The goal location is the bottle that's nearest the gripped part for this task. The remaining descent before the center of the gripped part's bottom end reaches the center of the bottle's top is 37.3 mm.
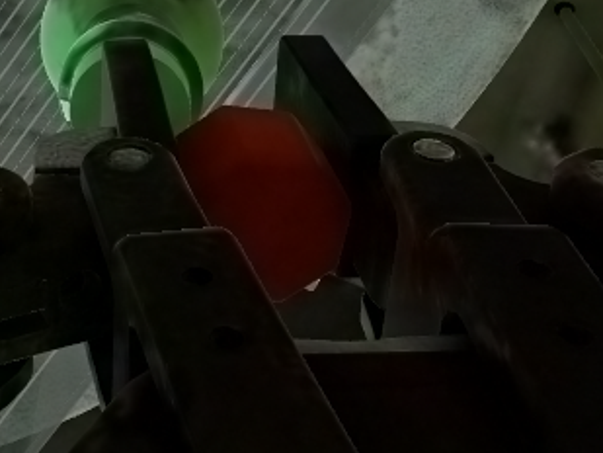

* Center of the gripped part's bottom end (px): (241, 179)
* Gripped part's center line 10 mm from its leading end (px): (257, 219)
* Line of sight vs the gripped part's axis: 34.0 deg
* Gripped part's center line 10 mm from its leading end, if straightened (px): (249, 200)
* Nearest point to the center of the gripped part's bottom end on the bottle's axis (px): (128, 168)
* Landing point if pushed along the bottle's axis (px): (219, 119)

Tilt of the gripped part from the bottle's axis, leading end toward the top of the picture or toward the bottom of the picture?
Up

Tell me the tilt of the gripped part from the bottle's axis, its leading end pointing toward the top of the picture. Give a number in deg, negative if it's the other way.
15.3

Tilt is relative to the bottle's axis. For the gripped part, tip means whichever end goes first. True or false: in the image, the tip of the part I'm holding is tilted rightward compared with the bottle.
False

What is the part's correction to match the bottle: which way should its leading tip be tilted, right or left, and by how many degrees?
Right, 6.8 degrees

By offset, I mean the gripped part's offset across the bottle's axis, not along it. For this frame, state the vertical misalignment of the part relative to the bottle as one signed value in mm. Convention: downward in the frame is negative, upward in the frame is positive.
-1.0 mm

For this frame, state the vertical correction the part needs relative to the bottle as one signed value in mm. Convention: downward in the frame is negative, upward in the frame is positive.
+1.0 mm
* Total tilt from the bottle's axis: 16.8 deg
